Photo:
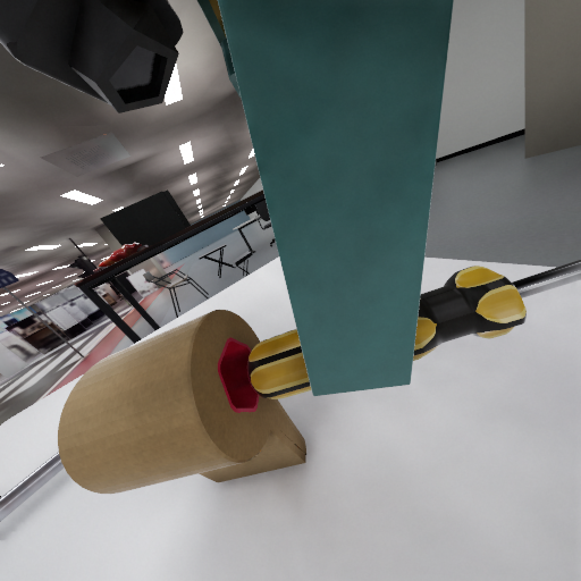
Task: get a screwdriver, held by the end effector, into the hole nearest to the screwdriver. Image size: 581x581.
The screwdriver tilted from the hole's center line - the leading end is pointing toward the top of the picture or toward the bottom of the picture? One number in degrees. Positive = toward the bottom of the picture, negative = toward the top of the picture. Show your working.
Leading end at (252, 375)
50 mm back along its center line: (393, 329)
If it were straight, that would be at (392, 327)
The difference has a component of 2.4 px toward the bottom of the picture
At about 3.41 px/mm, that's 2.4 / 3.41 = 0.7 mm
Its rear end leans asin(0.7 / 50) = 1° that way, so its leading end points toward the top of the picture
Answer: -1

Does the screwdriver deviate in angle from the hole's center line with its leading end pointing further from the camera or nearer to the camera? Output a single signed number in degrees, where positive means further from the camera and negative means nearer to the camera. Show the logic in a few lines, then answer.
If it were straight, the screwdriver would be seen about 62° from end-on
It's seen about 62° from end-on
Its rear end leans 62 - 62 = 0°
Answer: 0

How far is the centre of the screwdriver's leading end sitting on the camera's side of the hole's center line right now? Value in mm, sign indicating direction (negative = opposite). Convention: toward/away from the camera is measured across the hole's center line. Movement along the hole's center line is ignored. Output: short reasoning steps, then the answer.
Leading end at (252, 375), hole at (242, 373)
Gap along the axis ≈ 3.2 mm
Pushed straight in, it lands at (245, 377)
Its miss has a component of 2.0 px further from the camera
Scale that way ≈ 1.48 px/mm
Offset = 2.0 / 1.48 = 1.4 mm
Answer: -1.4

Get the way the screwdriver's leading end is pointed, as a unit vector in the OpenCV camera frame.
[-0.91, 0.36, 0.20]

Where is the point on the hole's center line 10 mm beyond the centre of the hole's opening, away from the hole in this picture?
(266, 365)

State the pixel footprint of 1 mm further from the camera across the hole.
1.5

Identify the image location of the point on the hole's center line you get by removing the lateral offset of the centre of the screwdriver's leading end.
(250, 371)
